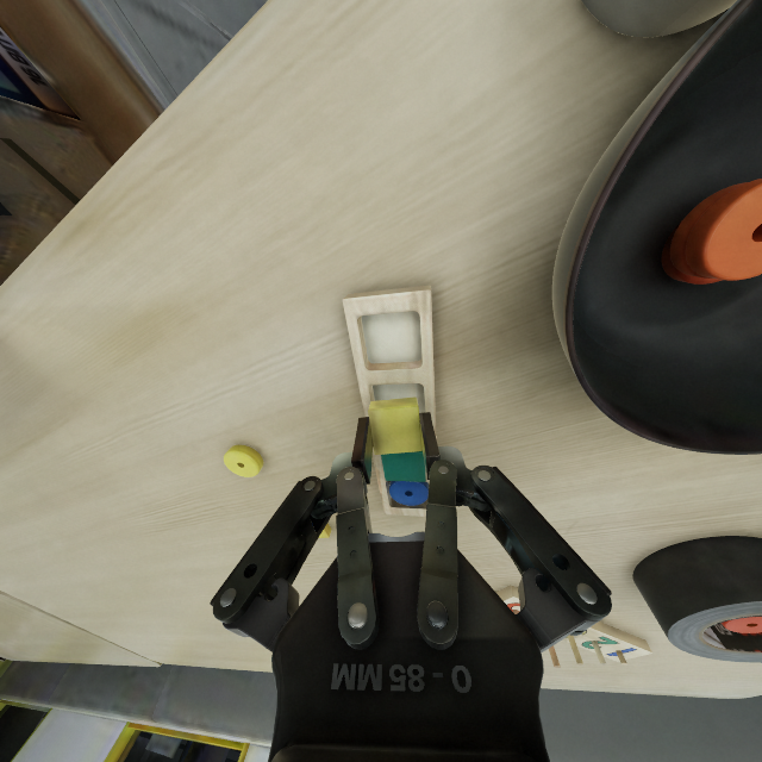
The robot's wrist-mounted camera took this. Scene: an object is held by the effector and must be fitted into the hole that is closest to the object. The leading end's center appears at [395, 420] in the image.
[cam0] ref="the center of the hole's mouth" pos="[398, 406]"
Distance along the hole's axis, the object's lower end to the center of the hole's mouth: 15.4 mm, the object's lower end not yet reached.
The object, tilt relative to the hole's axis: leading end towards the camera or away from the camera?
Away

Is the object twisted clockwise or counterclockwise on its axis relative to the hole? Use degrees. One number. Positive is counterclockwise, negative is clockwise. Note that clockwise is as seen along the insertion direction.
1

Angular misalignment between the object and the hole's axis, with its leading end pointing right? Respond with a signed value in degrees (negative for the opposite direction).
-3

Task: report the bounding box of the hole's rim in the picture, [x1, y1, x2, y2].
[368, 383, 426, 427]

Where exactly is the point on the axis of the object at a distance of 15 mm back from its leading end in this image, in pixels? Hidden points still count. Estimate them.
[395, 430]

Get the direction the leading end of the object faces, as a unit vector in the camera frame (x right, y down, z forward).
[0.06, -0.28, 0.96]

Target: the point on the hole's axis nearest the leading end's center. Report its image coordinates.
[396, 419]

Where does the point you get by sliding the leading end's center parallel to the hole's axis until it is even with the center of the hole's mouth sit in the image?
[397, 407]

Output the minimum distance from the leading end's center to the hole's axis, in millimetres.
0.5 mm
